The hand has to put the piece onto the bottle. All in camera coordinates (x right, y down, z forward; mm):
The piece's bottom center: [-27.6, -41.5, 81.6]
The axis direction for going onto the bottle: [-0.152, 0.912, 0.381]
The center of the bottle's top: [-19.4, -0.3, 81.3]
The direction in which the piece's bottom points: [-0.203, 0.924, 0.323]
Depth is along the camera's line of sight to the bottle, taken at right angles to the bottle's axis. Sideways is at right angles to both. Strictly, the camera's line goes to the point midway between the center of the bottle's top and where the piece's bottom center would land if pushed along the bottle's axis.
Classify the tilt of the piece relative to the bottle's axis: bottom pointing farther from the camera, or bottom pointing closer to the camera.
closer
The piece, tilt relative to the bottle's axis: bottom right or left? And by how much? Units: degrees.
left, 3.7°
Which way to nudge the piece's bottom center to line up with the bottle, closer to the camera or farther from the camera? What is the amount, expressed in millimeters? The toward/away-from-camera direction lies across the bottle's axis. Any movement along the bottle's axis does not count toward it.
closer, 19.1 mm
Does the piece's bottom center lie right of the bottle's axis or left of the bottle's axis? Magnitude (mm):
left, 9.4 mm
